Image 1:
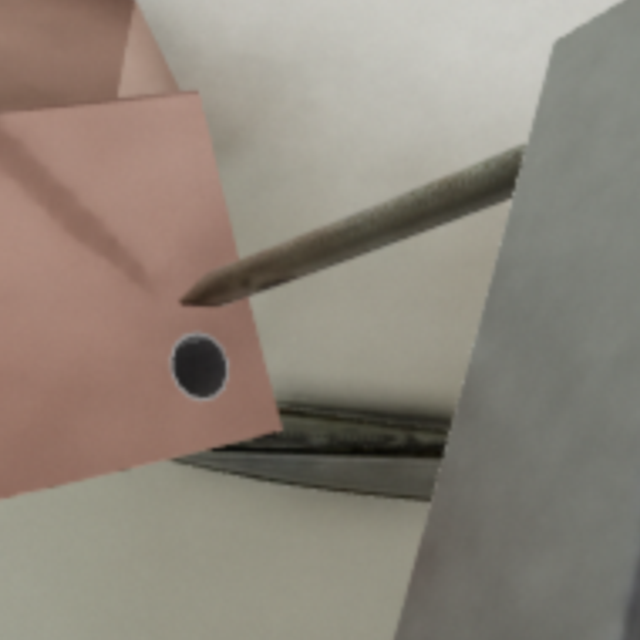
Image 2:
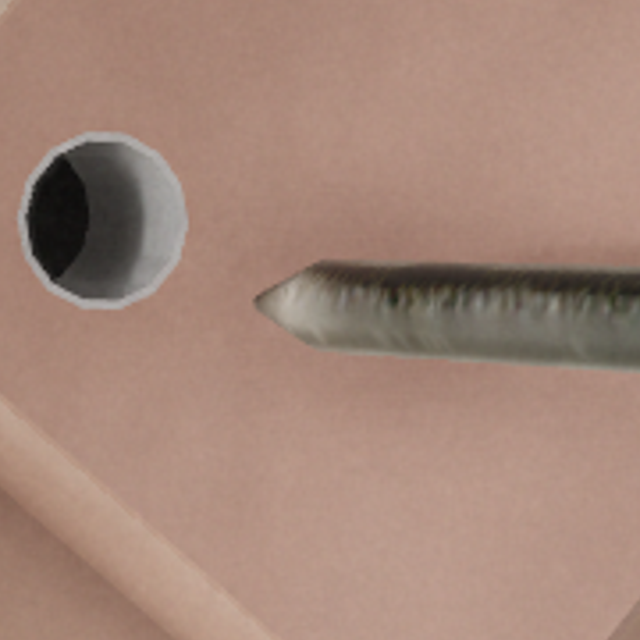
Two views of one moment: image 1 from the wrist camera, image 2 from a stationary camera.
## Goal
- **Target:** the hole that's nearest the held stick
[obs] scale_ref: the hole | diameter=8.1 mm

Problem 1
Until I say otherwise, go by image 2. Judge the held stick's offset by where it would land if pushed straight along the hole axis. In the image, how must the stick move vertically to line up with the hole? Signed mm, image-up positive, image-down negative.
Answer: +3.3 mm

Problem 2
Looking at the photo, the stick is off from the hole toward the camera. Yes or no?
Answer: No

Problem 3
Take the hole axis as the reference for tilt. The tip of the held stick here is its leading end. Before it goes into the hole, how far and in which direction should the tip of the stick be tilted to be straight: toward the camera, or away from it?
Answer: 3° away from the camera

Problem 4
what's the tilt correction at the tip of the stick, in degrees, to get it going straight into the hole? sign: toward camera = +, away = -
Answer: -3°

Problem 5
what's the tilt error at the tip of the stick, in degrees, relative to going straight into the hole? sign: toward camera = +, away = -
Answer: +3°
